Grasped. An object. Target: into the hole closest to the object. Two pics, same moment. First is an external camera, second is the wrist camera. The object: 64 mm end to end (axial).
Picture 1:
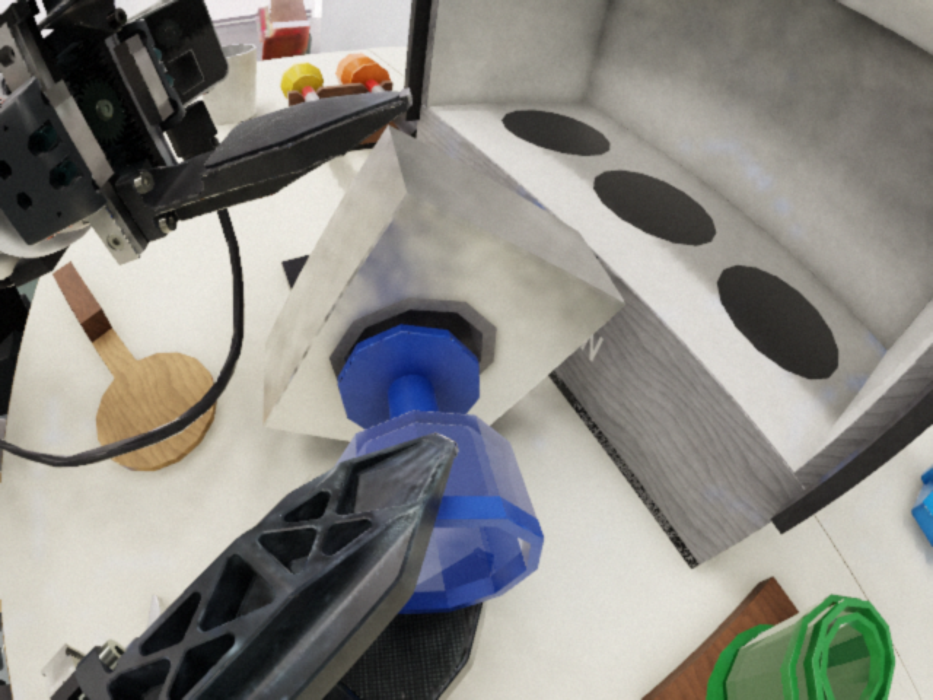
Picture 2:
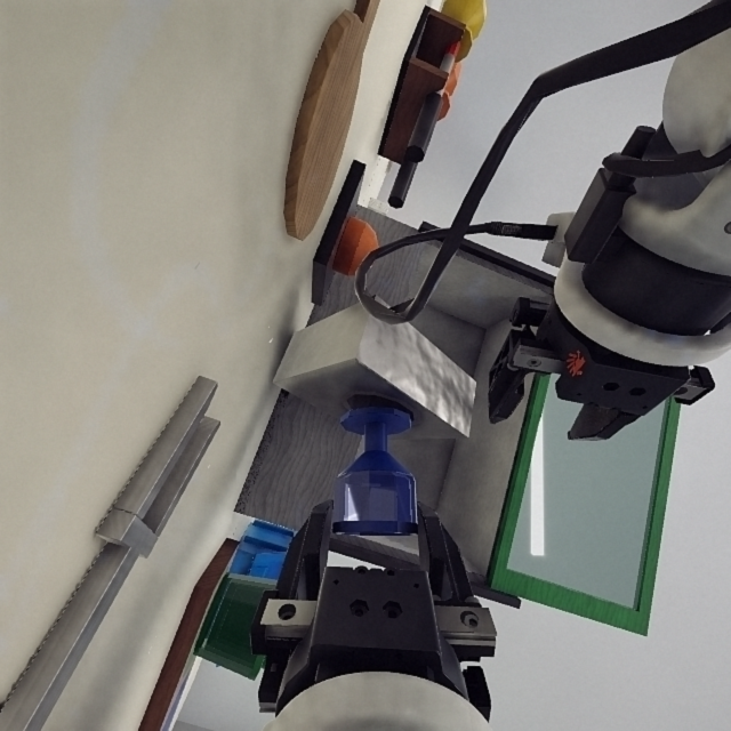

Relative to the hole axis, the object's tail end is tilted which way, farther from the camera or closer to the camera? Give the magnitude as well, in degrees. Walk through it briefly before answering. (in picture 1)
If it were straight, the object would be seen about 55° from end-on
It's seen about 40° from end-on
Its tail end leans 55 - 40 = 15° closer to the camera, so its leading end points farther from the camera
So: 15° closer
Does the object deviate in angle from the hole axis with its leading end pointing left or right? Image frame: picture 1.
right
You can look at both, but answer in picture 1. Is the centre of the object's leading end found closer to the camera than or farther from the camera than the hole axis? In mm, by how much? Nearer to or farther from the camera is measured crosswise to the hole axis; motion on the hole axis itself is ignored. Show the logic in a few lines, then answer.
Picture 1: leading end at [409, 383], hole at [415, 359]
Picture 2: leading end at [376, 419], hole at [380, 410]
Let g be the gap along the axis, d the offset away from picture 1's camera, and s the offset to the right in picture 1
s ≈ -3.4 mm
In picture 1 it looks 6.8 mm out along the axis: 0.79 g + 0.62 d + 0.01 s = 6.8
In picture 2 it looks -1.0 mm across the axis (right is positive): -1.0 d - 0.03 s = -1.0
Solving: g = 7.8 mm, d = 1.1 mm
So: 1.1 mm farther
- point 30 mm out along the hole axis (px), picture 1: [434, 442]
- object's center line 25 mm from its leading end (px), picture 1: [419, 443]
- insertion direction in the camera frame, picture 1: [-0.24, -0.76, 0.61]
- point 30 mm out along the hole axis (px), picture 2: [367, 455]
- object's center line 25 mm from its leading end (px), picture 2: [376, 460]
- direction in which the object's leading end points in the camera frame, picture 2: [0.02, -0.88, 0.47]
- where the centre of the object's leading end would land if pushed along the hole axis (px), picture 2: [379, 407]
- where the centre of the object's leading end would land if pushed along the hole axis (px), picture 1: [405, 364]
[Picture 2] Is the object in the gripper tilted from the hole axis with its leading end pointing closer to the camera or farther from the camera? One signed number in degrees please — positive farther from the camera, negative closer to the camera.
1
